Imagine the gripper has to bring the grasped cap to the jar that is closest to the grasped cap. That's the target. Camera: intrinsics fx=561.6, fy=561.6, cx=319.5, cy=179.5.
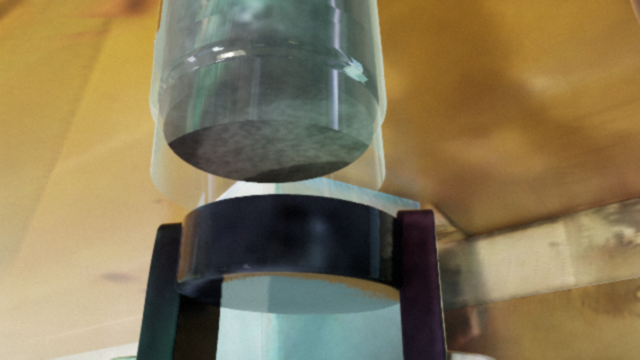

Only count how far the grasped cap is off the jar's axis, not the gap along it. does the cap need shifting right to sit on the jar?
no
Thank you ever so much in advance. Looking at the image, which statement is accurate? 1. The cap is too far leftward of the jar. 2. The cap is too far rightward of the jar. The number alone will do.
2
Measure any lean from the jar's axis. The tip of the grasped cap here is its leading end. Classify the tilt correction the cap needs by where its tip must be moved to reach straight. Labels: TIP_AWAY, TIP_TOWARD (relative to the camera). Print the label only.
TIP_AWAY
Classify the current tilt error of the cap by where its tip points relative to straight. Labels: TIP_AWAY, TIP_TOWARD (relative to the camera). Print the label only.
TIP_TOWARD
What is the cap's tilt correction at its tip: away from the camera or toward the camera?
The tip needs 4° away from the camera.
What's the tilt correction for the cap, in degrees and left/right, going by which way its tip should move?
3° left
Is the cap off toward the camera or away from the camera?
away from the camera
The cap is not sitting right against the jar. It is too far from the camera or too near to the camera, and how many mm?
Too far from the camera, by 20 mm.
